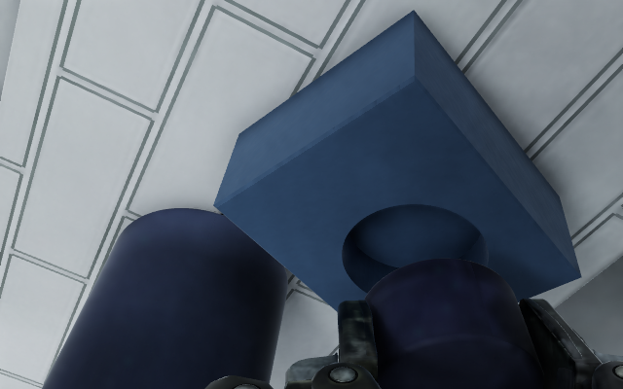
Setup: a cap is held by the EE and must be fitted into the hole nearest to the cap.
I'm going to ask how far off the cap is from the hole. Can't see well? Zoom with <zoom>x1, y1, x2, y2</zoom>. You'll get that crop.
<zoom>300, 79, 610, 389</zoom>
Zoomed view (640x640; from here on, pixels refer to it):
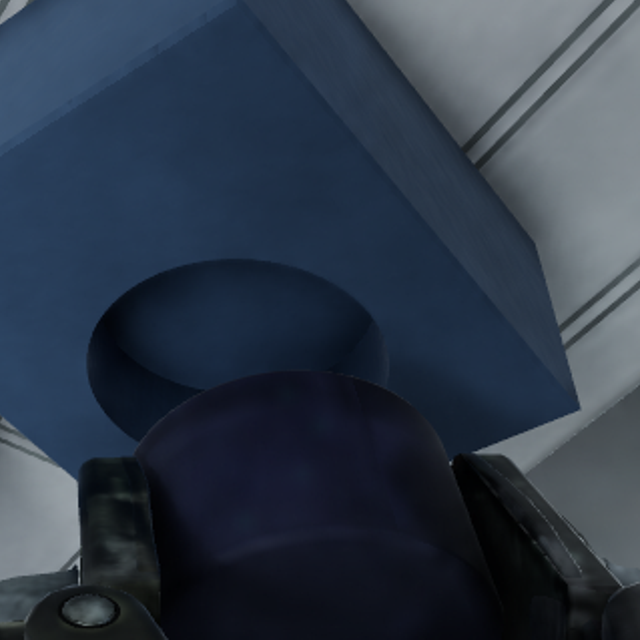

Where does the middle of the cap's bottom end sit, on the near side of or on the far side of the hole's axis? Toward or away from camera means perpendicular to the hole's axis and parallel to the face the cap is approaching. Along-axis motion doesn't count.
near side

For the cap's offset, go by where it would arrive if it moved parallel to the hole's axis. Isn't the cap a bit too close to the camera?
Yes

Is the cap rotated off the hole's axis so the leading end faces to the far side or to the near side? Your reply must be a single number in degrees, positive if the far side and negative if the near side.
5

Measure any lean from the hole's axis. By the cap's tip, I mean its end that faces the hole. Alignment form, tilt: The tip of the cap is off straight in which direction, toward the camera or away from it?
The tip is off straight by 5° away from the camera.

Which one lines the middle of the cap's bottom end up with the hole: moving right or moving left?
left

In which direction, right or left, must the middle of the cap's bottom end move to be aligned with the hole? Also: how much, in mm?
left, 6.0 mm

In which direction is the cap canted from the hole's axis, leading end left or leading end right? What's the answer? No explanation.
left

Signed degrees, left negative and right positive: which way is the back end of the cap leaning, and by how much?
+7°

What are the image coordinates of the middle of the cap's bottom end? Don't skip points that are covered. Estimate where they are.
(281, 490)

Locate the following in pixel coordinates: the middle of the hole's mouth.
(235, 371)

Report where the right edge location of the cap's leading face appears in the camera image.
(446, 477)

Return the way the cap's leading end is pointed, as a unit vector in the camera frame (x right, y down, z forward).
[0.01, -0.56, 0.83]

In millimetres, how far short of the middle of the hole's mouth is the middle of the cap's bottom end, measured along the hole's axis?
22.5 mm

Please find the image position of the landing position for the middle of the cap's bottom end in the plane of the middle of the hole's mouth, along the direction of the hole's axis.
(277, 367)

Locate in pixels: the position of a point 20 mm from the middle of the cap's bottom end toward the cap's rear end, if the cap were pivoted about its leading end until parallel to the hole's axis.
(287, 621)
